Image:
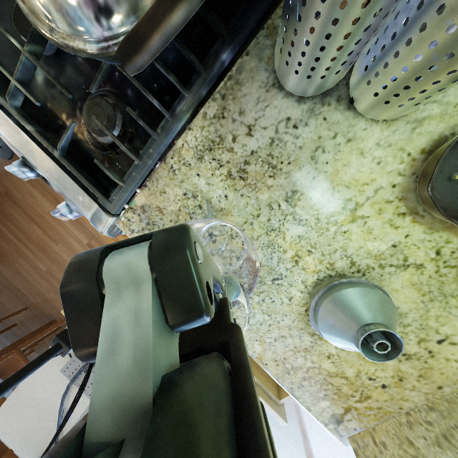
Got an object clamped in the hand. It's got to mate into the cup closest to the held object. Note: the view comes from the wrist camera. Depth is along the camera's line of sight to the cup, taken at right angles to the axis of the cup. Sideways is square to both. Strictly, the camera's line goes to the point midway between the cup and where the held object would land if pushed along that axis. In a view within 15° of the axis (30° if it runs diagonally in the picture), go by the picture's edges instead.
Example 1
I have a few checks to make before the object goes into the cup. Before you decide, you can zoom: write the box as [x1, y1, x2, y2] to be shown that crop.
[90, 160, 360, 430]
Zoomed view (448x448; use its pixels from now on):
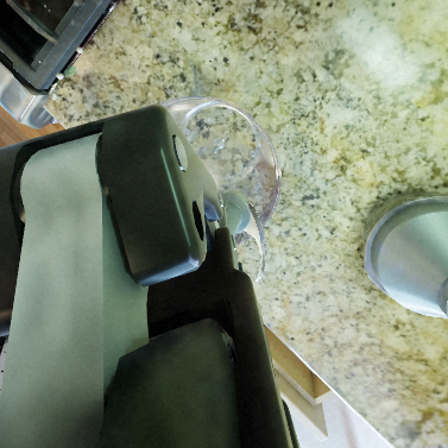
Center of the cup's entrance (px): (197, 177)
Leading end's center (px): (233, 207)
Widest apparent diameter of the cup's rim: 159 px
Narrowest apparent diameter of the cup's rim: 145 px
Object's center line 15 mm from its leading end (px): (228, 217)
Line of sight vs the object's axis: 26.8°
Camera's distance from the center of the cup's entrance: 19.5 cm
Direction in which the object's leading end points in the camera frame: [0.20, -0.03, 0.98]
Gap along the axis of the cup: 17.0 mm
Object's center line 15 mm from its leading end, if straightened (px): (230, 219)
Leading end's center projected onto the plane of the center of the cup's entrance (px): (235, 195)
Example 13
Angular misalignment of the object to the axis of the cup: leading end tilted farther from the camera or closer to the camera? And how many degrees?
Farther, 5.1°
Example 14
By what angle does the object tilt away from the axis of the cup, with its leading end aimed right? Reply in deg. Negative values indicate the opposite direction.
6.4
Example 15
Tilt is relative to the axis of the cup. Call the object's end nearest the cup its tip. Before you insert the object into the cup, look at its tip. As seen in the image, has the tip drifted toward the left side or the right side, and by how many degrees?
The right side, 6.4 degrees
